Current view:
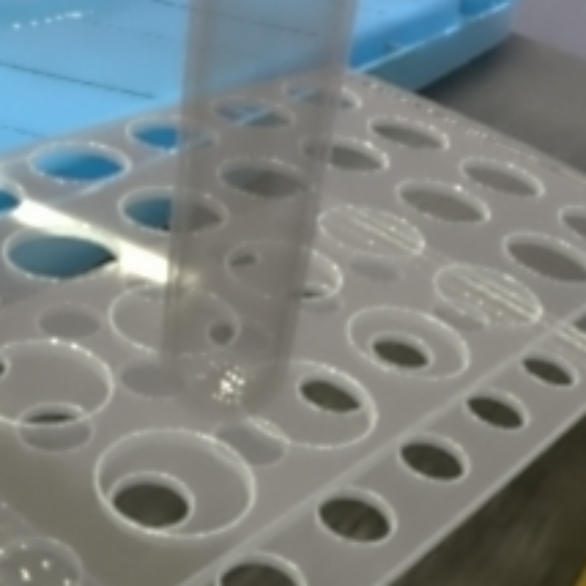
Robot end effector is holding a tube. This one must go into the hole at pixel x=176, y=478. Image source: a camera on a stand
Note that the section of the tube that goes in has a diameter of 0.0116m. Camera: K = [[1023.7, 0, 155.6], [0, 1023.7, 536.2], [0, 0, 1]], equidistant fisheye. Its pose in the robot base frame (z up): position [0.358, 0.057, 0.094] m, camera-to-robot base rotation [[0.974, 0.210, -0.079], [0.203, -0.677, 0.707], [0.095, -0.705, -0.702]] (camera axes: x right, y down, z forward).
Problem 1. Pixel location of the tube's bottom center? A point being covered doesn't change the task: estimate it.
(217, 404)

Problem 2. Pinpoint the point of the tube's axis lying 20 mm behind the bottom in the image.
(242, 225)

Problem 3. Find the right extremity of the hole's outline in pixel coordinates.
(252, 490)

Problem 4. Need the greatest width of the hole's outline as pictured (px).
153 px

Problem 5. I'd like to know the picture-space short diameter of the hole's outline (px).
101 px

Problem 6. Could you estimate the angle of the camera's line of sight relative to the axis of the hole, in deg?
49°

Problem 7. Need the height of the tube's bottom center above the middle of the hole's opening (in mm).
2 mm

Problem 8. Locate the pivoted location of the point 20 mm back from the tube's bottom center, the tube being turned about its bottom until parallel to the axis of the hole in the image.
(249, 214)

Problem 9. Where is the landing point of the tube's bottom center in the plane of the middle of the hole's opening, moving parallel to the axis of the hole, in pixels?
(214, 422)

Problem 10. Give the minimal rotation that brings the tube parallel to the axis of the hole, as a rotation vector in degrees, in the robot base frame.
[-6, 1, 0]

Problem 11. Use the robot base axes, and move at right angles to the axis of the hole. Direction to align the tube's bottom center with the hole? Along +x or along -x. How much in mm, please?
-x, 2 mm

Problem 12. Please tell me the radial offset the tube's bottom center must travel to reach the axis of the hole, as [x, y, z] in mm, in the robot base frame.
[-2.0, -9.0, 0.0]

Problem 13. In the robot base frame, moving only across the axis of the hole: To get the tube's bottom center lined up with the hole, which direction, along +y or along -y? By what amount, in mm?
-y, 9 mm

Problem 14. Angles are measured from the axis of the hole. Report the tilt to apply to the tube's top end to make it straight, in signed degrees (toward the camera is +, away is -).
-6°

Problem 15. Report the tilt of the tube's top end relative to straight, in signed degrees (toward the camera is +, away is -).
+6°

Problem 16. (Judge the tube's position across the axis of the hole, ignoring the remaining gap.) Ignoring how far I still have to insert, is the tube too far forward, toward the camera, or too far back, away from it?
It's too far back.

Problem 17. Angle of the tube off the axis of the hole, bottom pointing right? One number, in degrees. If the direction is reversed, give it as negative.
+1

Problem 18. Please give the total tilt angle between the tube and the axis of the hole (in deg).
6°
